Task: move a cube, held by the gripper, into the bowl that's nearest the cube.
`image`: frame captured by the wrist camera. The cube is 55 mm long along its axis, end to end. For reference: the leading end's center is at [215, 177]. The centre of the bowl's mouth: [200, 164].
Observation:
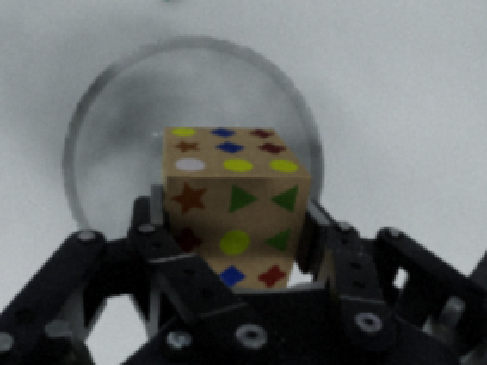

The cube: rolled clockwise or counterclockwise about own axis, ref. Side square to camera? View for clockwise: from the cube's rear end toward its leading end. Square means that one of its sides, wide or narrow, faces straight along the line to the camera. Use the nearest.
Clockwise
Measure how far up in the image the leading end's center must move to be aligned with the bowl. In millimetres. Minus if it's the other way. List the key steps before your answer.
Leading end at [215, 177], bowl at [200, 164]
Gap along the axis ≈ 19.9 mm
Pushed straight in, it lands at [206, 179]
Its miss has a component of 15.0 px down in the image
Scale that way ≈ 1.81 px/mm
Offset = 15.0 / 1.81 = 8.3 mm
So: 8.3
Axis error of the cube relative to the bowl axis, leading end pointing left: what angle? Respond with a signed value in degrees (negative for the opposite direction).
-4
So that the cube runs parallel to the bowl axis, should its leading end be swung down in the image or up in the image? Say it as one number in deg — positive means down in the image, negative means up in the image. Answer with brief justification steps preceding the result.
Leading end at [215, 177]
50 mm back along its center line: [232, 233]
If it were straight, that would be at [245, 169]
The difference has a component of 63.9 px down in the image
At about 2.63 px/mm, that's 63.9 / 2.63 = 24.3 mm
Its rear end leans asin(24.3 / 50) = 29° that way, so its leading end points up in the image
So: 29
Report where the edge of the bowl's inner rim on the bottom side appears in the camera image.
[201, 295]
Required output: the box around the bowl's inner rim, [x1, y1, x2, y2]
[67, 43, 317, 294]
